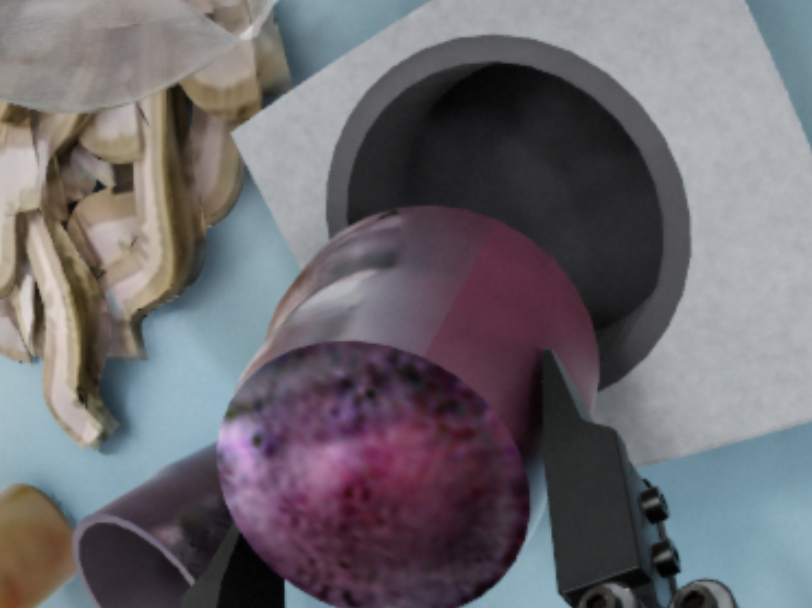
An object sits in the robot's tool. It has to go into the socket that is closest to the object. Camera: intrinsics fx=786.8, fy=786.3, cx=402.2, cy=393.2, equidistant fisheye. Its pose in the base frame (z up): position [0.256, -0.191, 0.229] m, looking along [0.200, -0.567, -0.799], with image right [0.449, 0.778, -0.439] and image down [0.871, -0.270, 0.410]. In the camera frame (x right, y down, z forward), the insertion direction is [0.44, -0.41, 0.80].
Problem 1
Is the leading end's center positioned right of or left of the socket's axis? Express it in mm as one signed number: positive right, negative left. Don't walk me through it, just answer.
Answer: -9

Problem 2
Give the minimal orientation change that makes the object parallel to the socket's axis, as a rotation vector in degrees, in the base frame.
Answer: [11, -5, 0]

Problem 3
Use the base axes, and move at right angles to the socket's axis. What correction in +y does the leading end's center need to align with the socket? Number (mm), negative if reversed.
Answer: +24

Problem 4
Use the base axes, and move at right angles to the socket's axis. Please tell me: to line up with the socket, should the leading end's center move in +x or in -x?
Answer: -x

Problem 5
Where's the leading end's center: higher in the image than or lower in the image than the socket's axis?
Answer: lower

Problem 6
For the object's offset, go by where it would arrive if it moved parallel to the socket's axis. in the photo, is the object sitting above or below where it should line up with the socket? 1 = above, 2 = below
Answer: 2

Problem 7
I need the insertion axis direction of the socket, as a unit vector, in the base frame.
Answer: [0.00, 0.00, -1.00]

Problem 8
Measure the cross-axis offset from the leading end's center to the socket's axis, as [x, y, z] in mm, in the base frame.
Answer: [-23.9, 23.9, 0.0]
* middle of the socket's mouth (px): (494, 231)
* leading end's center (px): (434, 366)
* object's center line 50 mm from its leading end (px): (381, 465)
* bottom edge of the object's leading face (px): (430, 503)
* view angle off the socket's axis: 24°
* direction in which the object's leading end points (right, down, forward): [0.25, -0.42, 0.87]
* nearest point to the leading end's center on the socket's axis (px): (471, 247)
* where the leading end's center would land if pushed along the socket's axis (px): (458, 344)
